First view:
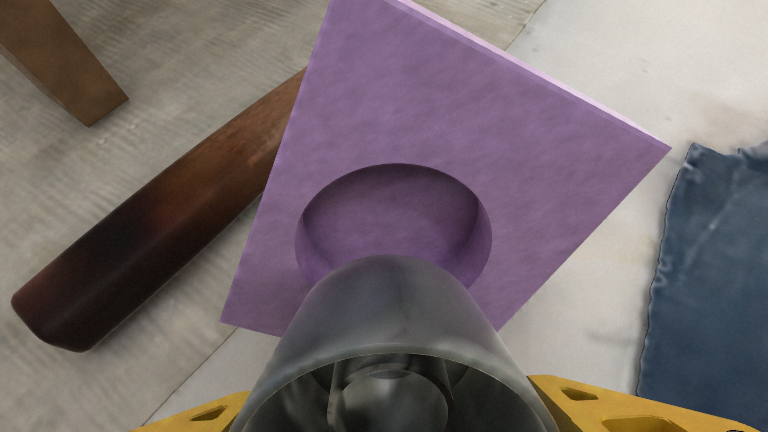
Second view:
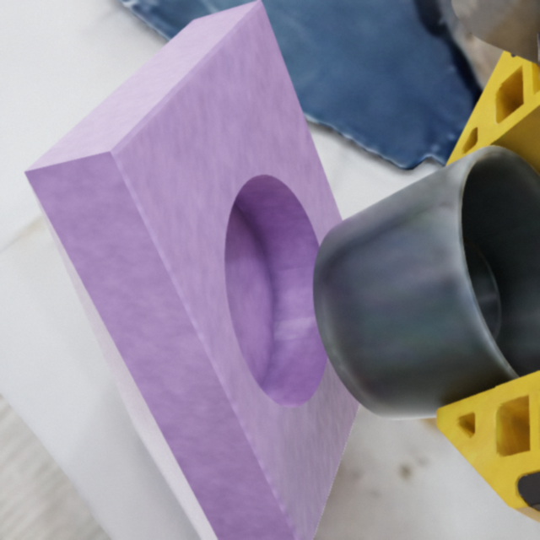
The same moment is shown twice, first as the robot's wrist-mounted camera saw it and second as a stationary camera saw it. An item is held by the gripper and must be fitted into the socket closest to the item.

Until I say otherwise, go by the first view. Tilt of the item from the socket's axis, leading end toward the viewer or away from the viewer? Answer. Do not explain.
Away
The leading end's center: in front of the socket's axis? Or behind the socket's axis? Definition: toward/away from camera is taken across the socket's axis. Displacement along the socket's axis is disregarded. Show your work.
The first view: leading end at (388, 337), socket at (393, 251)
The second view: leading end at (375, 318), socket at (283, 289)
Let g be the gap along the axis, d the offset away from the first view's camera, and s the offset to the right in the first view
s ≈ -3.2 mm
In the first view it looks 23.5 mm out along the axis: 0.64 g + 0.77 d + 0.02 s = 23.5
In the second view it looks 21.9 mm out along the axis: 0.9 g + 0.37 d + 0.22 s = 21.9
Solving: g = 19.0 mm, d = 14.8 mm
So: Behind
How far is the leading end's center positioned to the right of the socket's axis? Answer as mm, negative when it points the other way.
-3.2
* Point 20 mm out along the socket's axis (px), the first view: (398, 302)
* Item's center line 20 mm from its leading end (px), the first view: (390, 390)
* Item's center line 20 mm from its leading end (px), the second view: (443, 298)
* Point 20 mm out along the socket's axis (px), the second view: (357, 278)
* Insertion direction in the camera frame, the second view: [-0.89, 0.14, 0.44]
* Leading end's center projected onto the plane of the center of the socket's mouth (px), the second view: (307, 326)
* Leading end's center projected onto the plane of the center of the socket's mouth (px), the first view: (385, 288)
